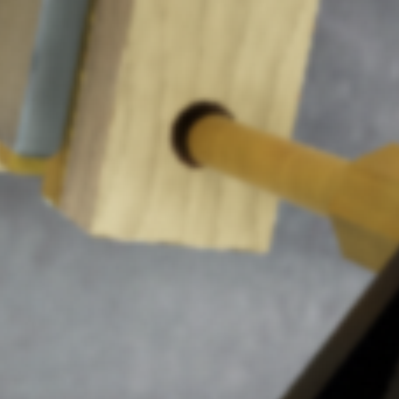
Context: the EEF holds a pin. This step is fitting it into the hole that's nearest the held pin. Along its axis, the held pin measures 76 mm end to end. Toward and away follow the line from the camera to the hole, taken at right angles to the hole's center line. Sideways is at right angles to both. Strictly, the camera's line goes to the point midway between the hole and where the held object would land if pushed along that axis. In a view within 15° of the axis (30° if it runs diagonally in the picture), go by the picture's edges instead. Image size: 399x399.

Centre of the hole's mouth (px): (203, 135)
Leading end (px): (208, 139)
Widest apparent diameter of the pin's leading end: 53 px
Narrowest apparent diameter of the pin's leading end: 49 px
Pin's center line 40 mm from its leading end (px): (373, 203)
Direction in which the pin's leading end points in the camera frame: [-0.54, -0.18, 0.82]
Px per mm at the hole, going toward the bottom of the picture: 8.8
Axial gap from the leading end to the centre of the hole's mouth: 1.2 mm
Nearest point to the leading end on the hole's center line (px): (207, 137)
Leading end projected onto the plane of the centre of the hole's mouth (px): (204, 137)
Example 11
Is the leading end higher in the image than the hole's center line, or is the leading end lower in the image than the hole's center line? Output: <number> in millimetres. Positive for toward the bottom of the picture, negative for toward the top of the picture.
0.1
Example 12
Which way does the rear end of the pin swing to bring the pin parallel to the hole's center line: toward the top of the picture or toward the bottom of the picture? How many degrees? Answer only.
Down, 3.1 degrees
